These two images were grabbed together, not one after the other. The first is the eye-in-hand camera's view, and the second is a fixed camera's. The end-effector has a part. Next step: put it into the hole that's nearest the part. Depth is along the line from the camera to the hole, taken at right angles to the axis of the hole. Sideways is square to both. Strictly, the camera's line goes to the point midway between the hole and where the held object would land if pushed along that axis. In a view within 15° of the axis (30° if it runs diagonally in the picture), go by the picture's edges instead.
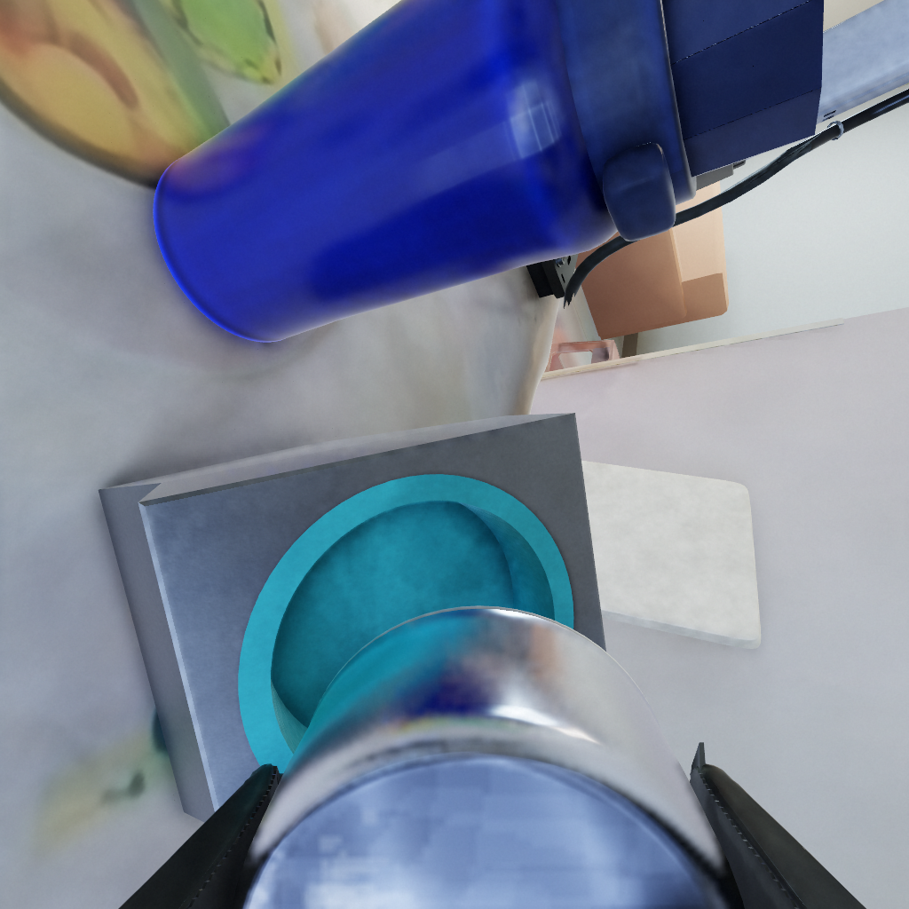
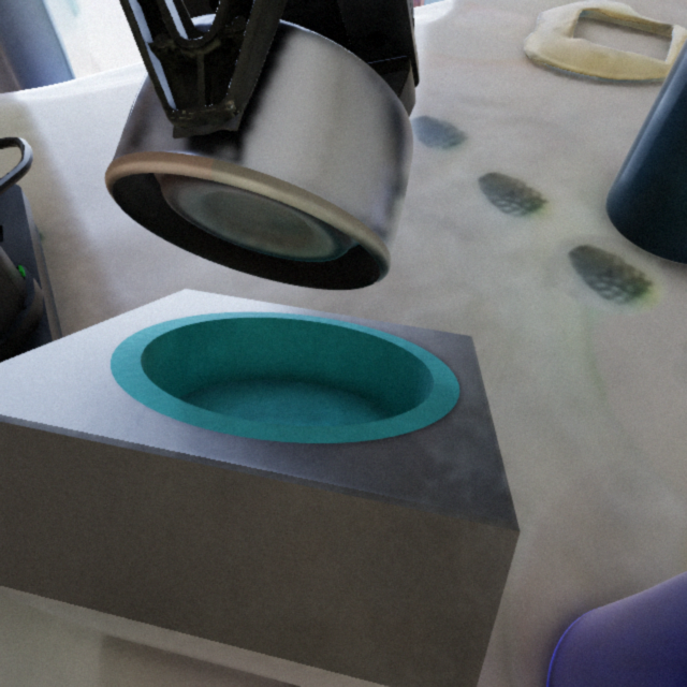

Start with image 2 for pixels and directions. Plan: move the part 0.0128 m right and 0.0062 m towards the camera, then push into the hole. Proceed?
No. Swing the part's tail end 11° left and 25° towards the camera, pivoting on its leading end. Then make that move, and slide it straight in.
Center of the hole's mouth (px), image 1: (430, 650)
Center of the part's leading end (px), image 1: (483, 777)
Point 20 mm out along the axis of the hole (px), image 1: (465, 689)
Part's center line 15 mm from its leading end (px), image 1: (483, 842)
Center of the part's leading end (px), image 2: (251, 243)
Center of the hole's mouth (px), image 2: (292, 358)
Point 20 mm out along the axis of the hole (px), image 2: (300, 282)
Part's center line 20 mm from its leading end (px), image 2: (272, 171)
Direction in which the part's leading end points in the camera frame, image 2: [-0.25, 0.96, -0.14]
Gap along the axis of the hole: 0.0273 m
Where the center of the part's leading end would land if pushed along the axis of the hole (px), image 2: (244, 346)
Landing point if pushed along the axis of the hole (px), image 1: (431, 706)
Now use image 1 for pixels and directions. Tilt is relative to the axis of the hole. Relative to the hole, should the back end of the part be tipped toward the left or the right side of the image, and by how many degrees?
Toward the right side, 23 degrees
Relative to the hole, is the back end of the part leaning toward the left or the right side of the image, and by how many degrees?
Toward the left side, 23 degrees
